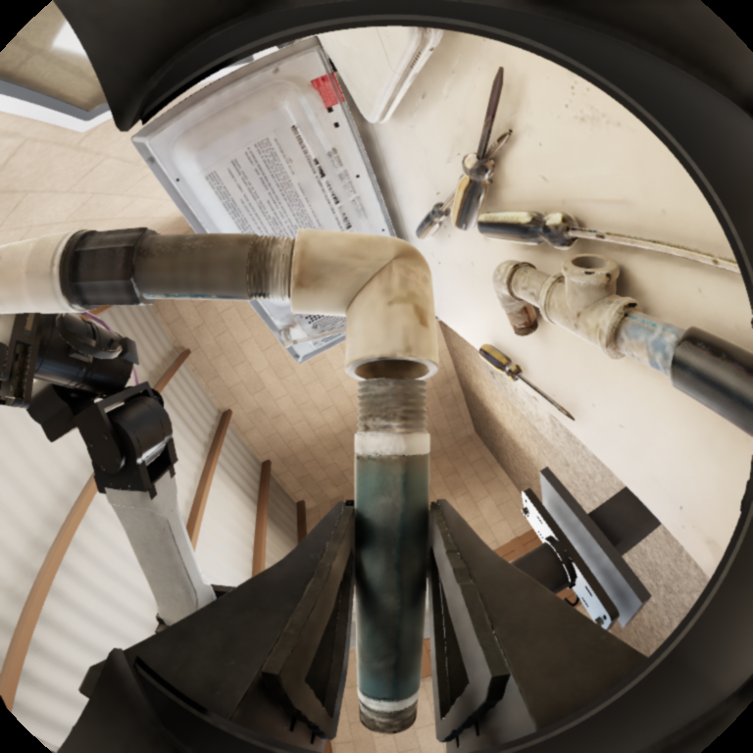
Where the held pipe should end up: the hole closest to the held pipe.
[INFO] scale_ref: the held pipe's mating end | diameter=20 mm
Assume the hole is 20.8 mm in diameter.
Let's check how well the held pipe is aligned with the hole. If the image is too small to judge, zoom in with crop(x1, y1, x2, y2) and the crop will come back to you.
crop(250, 320, 560, 630)
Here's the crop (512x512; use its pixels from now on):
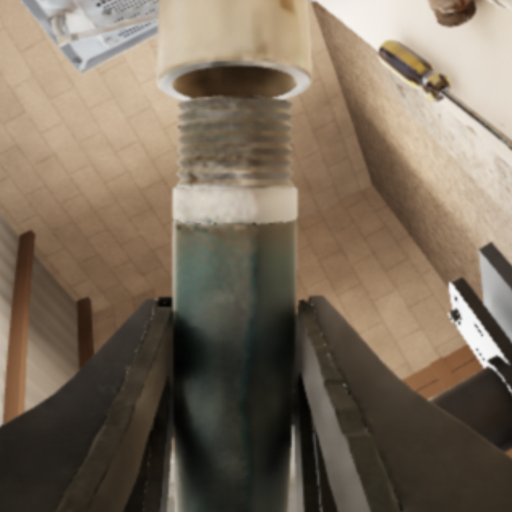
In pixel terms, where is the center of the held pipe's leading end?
[234, 104]
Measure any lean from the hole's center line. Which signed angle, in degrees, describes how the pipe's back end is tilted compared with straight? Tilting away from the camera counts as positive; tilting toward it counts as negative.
+7°
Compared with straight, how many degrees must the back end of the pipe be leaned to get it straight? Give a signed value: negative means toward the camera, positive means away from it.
-7°
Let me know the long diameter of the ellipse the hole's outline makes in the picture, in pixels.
120
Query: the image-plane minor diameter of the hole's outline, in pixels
36
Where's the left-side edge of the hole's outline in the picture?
[174, 86]
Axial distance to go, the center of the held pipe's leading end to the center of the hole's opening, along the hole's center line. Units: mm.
3 mm
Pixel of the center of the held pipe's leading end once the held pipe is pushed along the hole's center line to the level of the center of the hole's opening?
[234, 85]
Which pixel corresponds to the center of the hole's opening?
[234, 85]
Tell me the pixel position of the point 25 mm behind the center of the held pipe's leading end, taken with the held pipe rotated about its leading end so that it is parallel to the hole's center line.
[236, 249]
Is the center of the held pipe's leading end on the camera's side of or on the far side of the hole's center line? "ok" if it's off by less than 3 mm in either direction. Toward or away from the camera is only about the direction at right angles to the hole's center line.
ok
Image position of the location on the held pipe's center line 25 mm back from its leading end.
[234, 248]
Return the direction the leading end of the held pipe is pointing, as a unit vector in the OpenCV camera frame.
[0.00, -0.99, 0.15]
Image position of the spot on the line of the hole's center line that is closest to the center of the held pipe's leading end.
[234, 104]
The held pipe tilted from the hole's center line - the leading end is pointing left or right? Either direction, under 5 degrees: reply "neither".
neither
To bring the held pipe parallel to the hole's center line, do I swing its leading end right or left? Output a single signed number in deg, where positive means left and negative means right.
1
